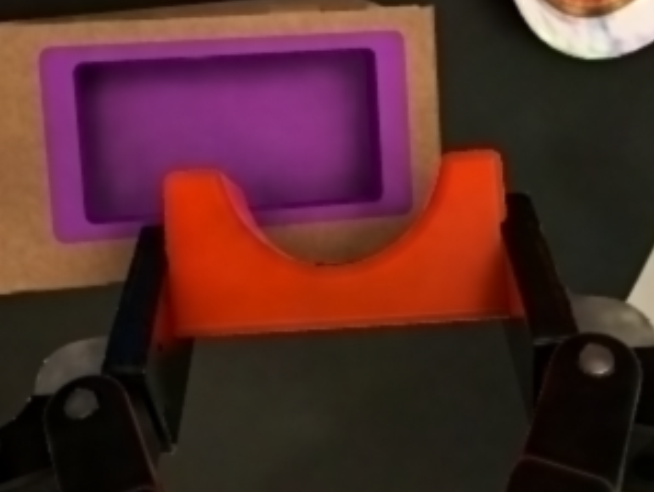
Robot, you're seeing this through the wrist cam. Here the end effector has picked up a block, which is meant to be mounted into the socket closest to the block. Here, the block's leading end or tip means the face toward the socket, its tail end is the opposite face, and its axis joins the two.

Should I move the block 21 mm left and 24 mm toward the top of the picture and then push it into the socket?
Not yet. Tilt the block's tail end 13° right and 13° toward the bottom of the picture, pivoting on its leading end. Then make that move, and guide it straight in.
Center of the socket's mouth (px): (233, 134)
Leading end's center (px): (341, 251)
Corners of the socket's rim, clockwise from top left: (72, 62), (375, 47), (383, 201), (85, 225)
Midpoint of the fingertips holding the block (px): (337, 228)
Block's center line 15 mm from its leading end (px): (338, 247)
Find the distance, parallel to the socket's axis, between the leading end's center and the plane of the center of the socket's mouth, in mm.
Can't tell exactly when looking along the axis: roughly 0 to 20 mm. A side view would settle it.
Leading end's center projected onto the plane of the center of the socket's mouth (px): (329, 240)
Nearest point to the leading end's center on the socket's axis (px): (237, 136)
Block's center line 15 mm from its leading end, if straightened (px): (355, 264)
